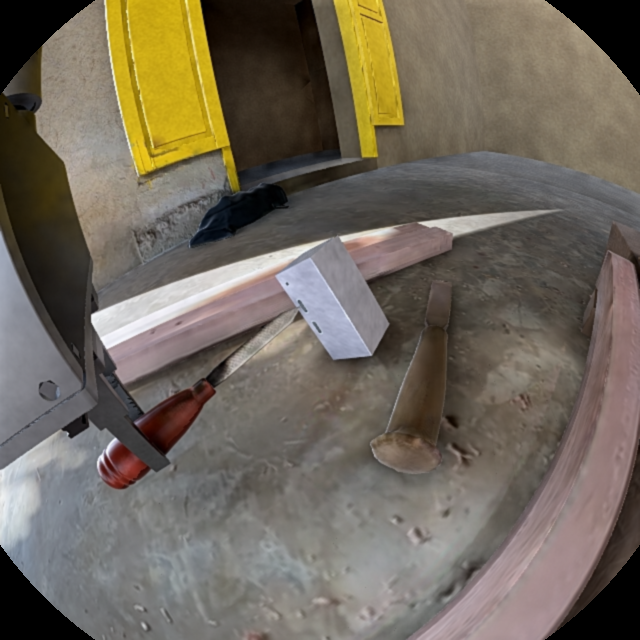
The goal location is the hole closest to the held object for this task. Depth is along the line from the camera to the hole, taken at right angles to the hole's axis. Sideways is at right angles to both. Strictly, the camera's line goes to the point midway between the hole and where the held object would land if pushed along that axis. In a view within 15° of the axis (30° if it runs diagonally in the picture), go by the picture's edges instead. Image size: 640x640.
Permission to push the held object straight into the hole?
No. Swing the held object's back end 6° to the right and 14° nearer to the camera, pivoting on its leading end. Turn it 12° clockwise, as seen from its back end. Shift the held object 1.1 mm to the right and 1.1 mm nearer to the camera. Then slide it straight in.

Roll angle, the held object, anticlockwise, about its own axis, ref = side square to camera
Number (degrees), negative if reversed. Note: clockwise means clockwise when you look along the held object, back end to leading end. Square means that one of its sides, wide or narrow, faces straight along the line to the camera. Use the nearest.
-3

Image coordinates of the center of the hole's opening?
[302, 306]

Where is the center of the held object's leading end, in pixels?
[299, 307]

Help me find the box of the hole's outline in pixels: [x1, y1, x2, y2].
[297, 300, 307, 312]

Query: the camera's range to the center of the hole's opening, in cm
20.8 cm

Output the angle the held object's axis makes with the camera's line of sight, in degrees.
67

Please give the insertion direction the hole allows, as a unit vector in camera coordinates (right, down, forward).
[0.50, -0.60, 0.63]

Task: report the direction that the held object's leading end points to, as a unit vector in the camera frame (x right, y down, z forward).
[0.68, -0.61, 0.42]

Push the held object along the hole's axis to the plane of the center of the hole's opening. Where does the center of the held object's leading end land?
[300, 305]
